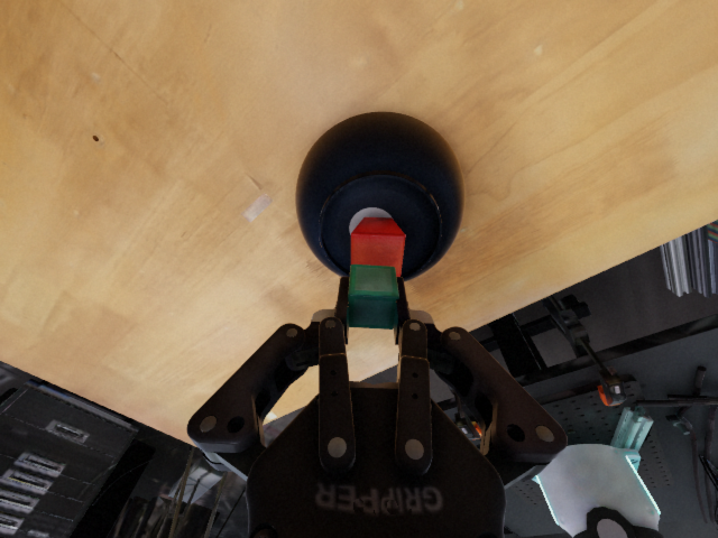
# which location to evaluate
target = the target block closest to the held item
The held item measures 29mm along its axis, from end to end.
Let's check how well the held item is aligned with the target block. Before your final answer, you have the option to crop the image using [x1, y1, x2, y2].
[260, 180, 420, 340]
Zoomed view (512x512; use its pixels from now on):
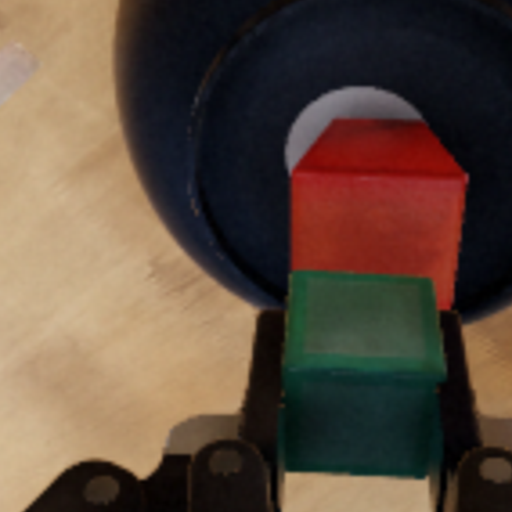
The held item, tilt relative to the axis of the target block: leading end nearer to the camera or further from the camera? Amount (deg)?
nearer, 1°
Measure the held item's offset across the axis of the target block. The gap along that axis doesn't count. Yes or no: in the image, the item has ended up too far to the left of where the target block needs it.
Yes
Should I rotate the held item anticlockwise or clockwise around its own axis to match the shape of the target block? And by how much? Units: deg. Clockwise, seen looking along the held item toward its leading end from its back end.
anticlockwise, 2°
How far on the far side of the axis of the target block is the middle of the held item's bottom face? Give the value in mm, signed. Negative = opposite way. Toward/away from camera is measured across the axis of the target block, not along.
-2.7
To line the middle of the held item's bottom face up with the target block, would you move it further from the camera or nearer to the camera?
further
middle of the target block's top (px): (374, 245)
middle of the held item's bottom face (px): (357, 324)
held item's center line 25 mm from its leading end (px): (358, 409)
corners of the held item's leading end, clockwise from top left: (290, 266), (435, 274), (418, 377), (285, 370)
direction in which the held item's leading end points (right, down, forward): [0.02, -0.59, 0.81]
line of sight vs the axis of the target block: 33°
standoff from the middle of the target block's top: 34.1 mm
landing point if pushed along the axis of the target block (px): (358, 235)
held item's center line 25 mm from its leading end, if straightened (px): (355, 407)
